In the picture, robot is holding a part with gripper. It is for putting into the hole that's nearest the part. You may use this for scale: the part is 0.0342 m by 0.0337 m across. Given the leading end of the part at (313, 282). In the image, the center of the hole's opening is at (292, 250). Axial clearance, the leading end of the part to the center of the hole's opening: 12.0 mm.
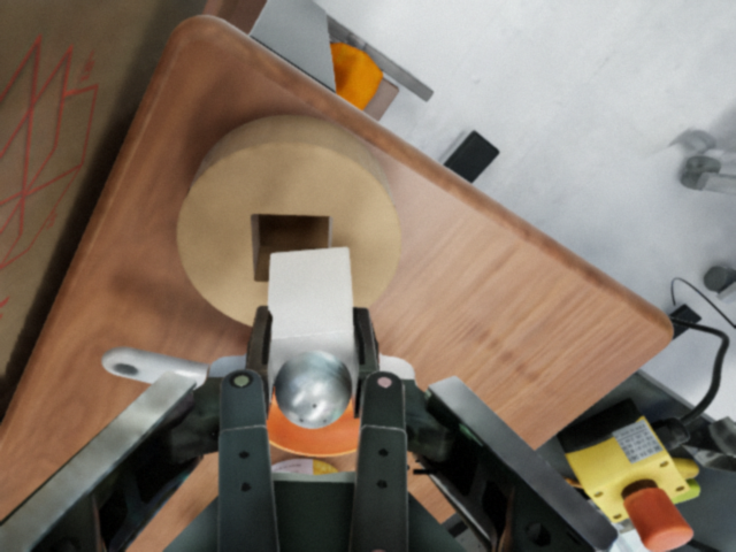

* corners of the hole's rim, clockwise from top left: (250, 213), (333, 216), (329, 282), (254, 281)
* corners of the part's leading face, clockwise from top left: (270, 252), (348, 245), (353, 310), (280, 317)
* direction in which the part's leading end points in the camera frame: [-0.09, -0.51, 0.86]
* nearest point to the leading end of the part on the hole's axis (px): (291, 264)
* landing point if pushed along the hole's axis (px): (313, 267)
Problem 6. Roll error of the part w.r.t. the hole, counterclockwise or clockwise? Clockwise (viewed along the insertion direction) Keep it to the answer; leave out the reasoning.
counterclockwise
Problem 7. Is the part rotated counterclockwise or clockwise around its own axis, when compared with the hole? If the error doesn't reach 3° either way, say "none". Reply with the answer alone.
counterclockwise
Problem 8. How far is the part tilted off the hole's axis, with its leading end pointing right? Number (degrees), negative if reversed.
0
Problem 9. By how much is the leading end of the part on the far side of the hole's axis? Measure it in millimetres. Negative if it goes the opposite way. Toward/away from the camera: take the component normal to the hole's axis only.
+9.3
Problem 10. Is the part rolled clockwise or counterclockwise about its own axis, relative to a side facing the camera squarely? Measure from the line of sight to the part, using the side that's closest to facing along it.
counterclockwise
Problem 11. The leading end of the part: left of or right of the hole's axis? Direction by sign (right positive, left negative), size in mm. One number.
+9.9
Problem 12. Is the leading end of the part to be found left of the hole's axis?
no
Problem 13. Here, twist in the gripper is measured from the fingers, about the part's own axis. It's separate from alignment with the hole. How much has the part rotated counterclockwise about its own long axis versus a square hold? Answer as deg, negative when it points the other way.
+8
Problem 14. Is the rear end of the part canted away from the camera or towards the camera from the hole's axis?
towards
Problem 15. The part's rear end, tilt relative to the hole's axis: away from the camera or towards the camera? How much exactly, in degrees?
towards, 4°
